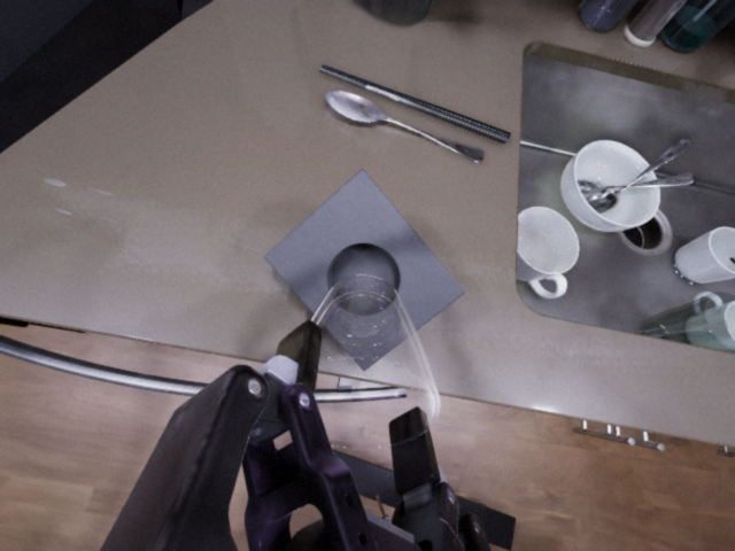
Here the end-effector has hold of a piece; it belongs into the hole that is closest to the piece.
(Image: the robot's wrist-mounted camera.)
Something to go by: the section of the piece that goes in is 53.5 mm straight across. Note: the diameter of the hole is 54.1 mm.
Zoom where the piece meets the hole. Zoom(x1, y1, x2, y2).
zoom(210, 220, 510, 520)
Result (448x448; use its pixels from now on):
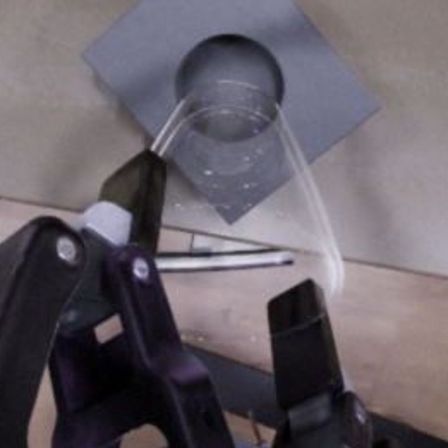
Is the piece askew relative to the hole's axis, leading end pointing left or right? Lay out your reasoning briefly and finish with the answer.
Leading end at (228, 121)
50 mm back along its center line: (224, 214)
If it were straight, that would be at (215, 156)
The difference has a component of 7.3 px right
At about 2.92 px/mm, that's 7.3 / 2.92 = 2.5 mm
Its tail end leans asin(2.5 / 50) = 3° that way, so its leading end points left
=> Left
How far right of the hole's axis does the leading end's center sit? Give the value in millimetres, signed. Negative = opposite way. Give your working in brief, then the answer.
Leading end at (228, 121), hole at (229, 89)
Gap along the axis ≈ 29.5 mm
Pushed straight in, it lands at (233, 108)
Its miss has a component of 4.0 px right
Scale that way ≈ 2.02 px/mm
Offset = 4.0 / 2.02 = 2.0 mm
=> 2.0
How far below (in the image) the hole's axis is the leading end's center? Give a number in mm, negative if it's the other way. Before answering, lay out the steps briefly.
Leading end at (228, 121), hole at (229, 89)
Gap along the axis ≈ 29.5 mm
Pushed straight in, it lands at (233, 108)
Its miss has a component of 18.9 px down in the image
Scale that way ≈ 2.0 px/mm
Offset = 18.9 / 2.0 = 9.4 mm
=> 9.4
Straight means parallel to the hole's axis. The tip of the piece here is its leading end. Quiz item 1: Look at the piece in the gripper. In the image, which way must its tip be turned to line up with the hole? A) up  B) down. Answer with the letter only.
B
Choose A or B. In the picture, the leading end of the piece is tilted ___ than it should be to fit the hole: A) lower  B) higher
B
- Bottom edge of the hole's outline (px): (229, 142)
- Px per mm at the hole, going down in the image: 2.0
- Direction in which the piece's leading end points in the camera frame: [0.01, -0.59, 0.81]
